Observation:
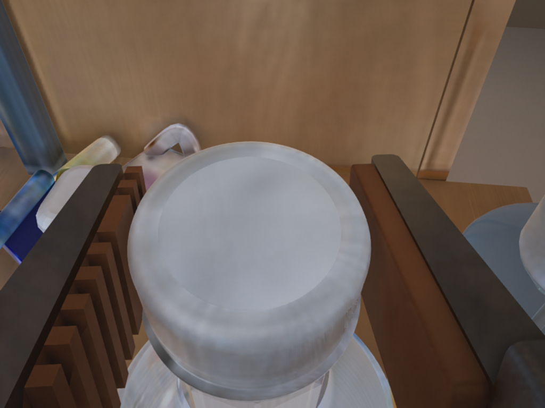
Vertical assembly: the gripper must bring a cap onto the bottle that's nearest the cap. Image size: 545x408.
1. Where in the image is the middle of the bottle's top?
(254, 328)
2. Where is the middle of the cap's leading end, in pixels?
(251, 290)
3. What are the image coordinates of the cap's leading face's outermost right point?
(357, 288)
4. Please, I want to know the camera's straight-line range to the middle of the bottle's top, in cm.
7.2 cm
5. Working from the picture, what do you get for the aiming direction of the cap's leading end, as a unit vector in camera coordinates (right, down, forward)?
[-0.03, 0.58, 0.81]
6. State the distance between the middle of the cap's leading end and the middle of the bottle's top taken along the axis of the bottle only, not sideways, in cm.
0.6 cm
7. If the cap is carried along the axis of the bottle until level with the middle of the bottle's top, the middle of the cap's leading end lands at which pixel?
(251, 311)
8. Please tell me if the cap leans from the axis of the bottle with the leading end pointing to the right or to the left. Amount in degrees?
0°
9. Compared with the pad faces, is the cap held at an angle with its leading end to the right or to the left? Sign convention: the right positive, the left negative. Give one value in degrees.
-1
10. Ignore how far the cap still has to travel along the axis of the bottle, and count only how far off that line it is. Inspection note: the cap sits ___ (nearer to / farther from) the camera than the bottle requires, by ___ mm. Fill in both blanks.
Farther from, 3 mm
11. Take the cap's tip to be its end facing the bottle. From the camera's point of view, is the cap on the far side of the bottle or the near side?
The far side
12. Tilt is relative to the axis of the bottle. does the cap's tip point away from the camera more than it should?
yes
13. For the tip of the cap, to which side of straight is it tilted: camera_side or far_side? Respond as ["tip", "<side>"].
["tip", "far_side"]
